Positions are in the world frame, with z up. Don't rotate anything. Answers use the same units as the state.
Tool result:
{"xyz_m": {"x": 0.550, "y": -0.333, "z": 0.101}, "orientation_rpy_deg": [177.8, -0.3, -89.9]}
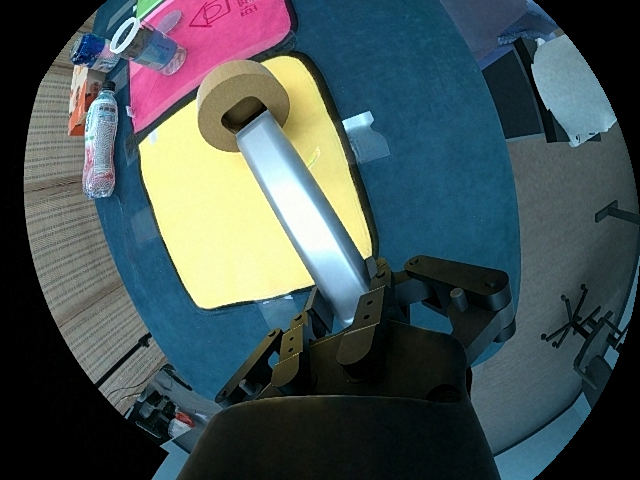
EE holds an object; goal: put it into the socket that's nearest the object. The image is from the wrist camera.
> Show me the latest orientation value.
[177.8, -0.3, -89.9]
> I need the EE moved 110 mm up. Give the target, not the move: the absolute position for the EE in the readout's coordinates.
{"x": 0.550, "y": -0.333, "z": 0.211}
